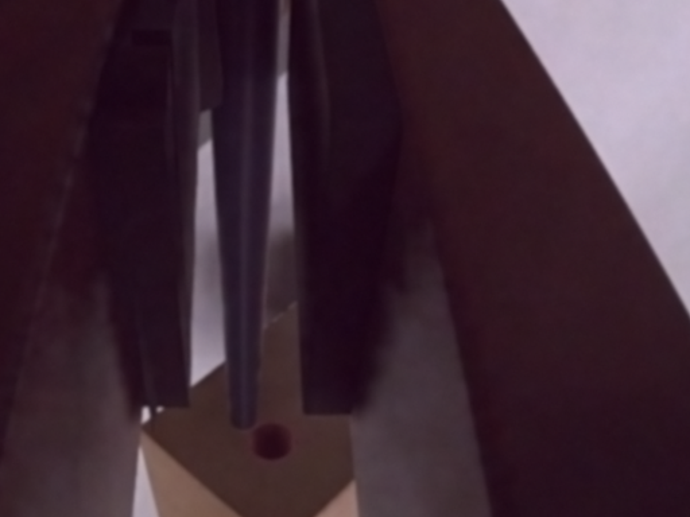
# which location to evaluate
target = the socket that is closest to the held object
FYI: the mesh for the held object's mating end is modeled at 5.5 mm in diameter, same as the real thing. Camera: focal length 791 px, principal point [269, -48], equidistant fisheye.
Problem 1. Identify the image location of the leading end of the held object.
[243, 424]
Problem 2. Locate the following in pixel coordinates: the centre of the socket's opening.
[271, 441]
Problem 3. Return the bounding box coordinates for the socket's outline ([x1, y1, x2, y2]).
[249, 423, 293, 460]
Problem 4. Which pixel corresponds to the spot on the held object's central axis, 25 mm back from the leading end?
[243, 331]
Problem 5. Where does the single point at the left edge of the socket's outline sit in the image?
[249, 441]
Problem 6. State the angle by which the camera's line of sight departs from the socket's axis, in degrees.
28.0
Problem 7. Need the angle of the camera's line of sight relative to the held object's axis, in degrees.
29.8
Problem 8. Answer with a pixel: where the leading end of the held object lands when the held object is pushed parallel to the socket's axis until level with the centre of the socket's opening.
[244, 459]
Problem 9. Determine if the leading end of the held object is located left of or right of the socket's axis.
Left
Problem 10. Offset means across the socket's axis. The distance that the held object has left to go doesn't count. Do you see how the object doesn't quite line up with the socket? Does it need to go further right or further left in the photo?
It needs to go further right.
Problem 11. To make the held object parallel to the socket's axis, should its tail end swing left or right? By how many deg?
0.4° left
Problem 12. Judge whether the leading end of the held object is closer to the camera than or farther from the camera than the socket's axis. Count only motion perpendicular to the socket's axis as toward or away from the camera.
Closer
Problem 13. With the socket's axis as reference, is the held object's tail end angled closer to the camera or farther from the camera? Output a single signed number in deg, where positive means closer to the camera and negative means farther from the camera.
-0.6
